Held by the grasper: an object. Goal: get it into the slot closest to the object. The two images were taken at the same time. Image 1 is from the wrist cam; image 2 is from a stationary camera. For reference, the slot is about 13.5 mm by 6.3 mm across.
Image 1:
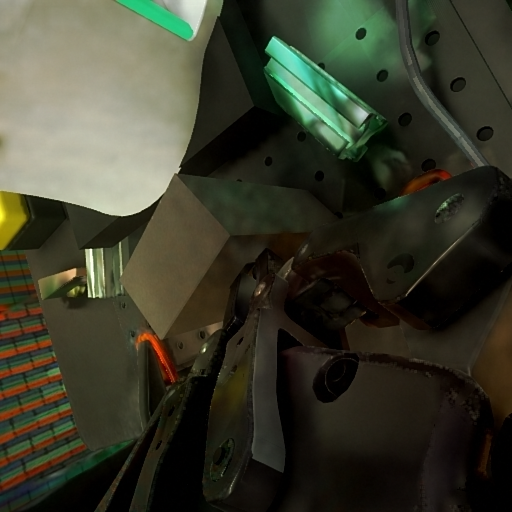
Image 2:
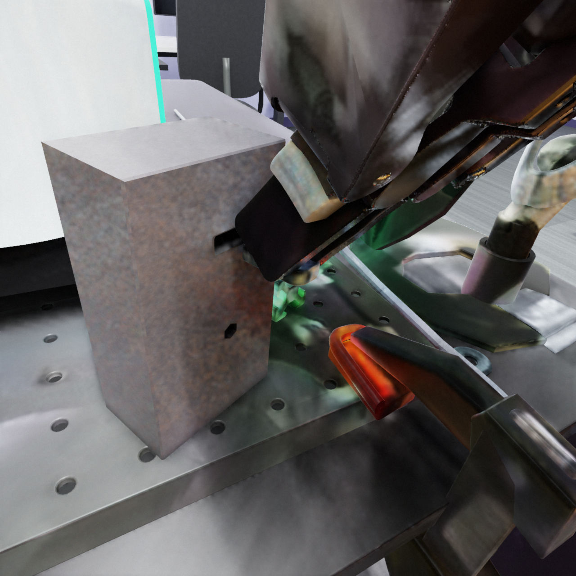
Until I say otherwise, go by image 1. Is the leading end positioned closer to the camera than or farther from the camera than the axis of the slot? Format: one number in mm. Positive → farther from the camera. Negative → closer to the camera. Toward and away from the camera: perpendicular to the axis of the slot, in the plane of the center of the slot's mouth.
0
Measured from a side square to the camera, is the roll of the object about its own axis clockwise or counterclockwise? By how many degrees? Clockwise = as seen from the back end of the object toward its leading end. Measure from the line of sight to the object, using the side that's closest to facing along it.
27° counterclockwise
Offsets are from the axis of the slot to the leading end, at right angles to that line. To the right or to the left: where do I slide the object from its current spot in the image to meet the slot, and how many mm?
To the left, 9 mm
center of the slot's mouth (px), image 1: (242, 275)
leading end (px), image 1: (259, 262)
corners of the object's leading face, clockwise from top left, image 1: (263, 253), (270, 253), (256, 271), (249, 272)
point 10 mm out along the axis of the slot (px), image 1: (257, 293)
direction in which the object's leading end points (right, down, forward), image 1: [-0.61, -0.69, 0.40]
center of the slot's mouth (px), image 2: (231, 239)
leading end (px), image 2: (250, 245)
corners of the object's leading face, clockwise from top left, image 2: (239, 243), (262, 233), (261, 247), (238, 257)
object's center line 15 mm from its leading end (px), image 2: (287, 263)
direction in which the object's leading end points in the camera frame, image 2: [-0.77, -0.40, 0.49]
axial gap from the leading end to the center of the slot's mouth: 1 mm
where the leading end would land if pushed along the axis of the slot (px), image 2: (248, 244)
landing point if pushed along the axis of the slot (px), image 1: (258, 260)
